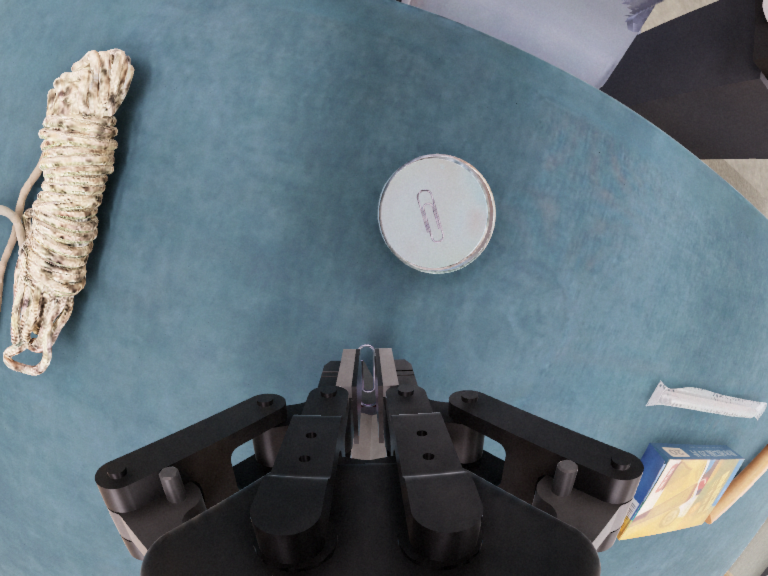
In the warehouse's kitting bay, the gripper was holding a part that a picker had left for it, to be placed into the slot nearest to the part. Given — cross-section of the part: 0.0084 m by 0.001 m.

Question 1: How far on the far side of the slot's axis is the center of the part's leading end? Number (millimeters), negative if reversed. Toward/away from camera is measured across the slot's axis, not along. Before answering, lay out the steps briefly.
Leading end at [369, 407], slot at [370, 405]
Gap along the axis ≈ 0.1 mm
Pushed straight in, it lands at [369, 407]
Its miss has a component of 1.8 px closer to the camera
Scale that way ≈ 1.14 px/mm
Offset = 1.8 / 1.14 = 1.6 mm
=> -1.6
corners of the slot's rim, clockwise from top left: [358, 404], [381, 404], [382, 406], [359, 406]
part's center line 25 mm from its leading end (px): [367, 352]
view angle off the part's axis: 61 degrees
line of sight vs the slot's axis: 60 degrees
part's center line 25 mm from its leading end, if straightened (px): [371, 353]
